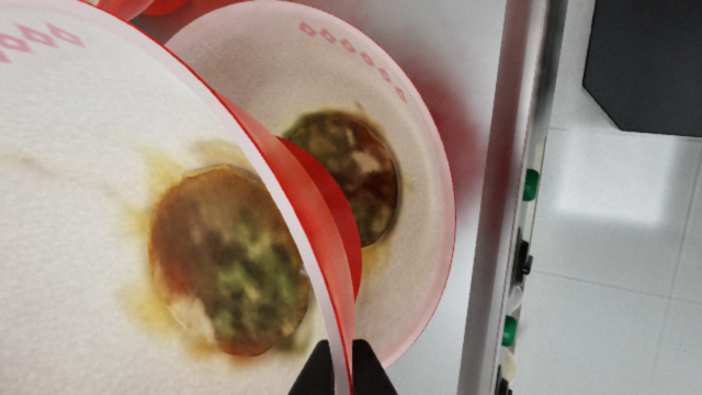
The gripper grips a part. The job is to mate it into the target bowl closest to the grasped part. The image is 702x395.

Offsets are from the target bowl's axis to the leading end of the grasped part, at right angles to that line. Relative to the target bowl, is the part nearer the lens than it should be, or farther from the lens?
Farther
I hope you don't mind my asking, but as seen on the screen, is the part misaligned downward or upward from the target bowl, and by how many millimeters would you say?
Downward, 16 mm
